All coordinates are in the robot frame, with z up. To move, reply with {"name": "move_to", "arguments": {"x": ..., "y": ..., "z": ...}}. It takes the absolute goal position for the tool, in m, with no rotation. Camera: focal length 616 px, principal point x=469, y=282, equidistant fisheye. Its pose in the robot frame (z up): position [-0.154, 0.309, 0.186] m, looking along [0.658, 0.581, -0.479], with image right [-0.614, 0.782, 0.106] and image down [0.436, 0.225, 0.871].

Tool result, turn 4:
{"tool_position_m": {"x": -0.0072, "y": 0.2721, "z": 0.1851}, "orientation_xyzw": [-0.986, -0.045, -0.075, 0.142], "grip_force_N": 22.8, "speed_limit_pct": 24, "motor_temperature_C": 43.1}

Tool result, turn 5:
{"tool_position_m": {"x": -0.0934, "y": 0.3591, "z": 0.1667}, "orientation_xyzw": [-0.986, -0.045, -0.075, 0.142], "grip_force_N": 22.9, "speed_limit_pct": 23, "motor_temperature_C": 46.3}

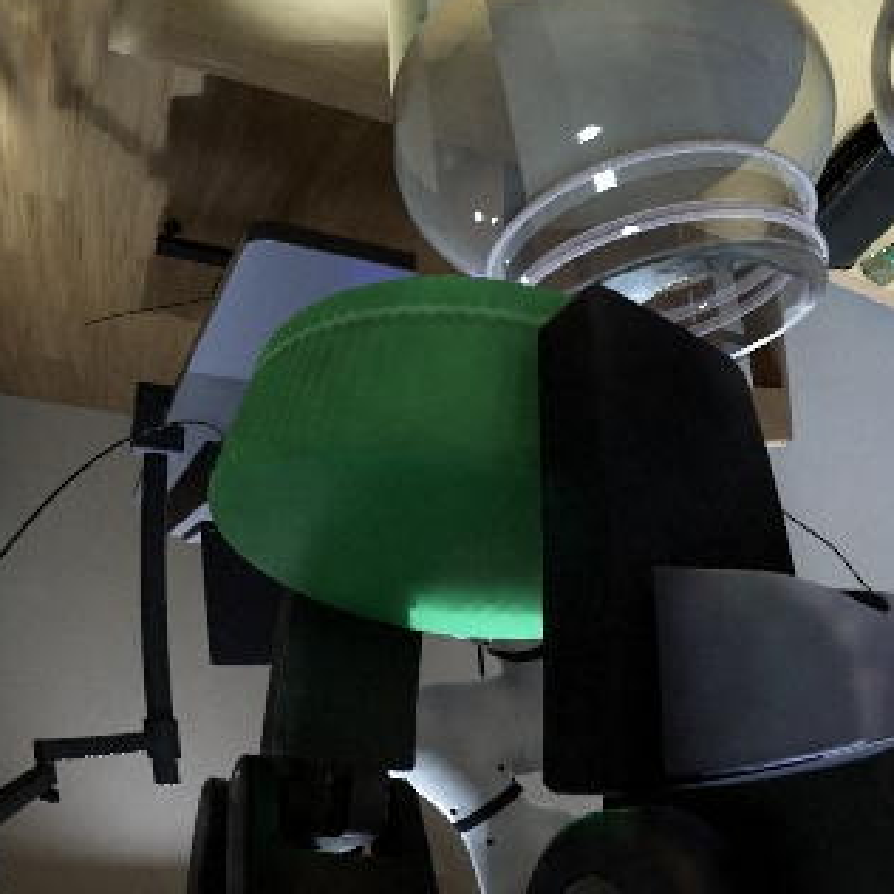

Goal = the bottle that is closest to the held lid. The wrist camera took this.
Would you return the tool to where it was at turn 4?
{"name": "move_to", "arguments": {"x": -0.0072, "y": 0.2721, "z": 0.1851}}

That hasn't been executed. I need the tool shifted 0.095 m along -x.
{"name": "move_to", "arguments": {"x": -0.1884, "y": 0.3591, "z": 0.1667}}

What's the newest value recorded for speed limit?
23%
